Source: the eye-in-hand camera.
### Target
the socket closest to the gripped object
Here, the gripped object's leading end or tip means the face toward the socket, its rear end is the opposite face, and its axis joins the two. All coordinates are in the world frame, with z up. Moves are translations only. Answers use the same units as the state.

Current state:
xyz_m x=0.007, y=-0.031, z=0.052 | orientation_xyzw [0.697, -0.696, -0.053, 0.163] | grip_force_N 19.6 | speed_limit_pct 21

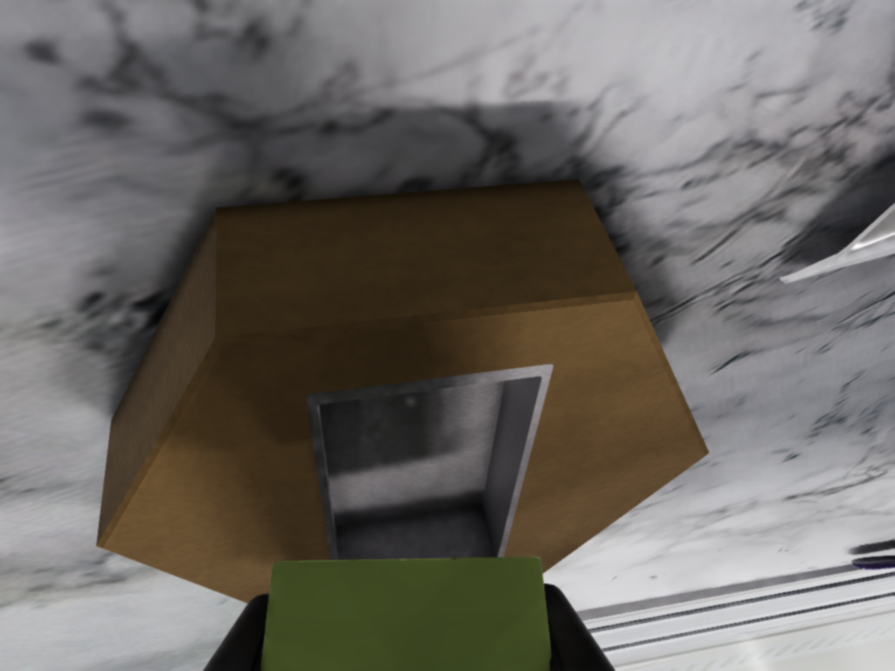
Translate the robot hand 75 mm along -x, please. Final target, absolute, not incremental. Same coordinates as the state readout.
x=-0.068, y=-0.031, z=0.052
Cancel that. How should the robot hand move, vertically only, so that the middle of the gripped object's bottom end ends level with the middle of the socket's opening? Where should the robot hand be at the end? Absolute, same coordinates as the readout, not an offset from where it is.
x=0.007, y=-0.031, z=0.029
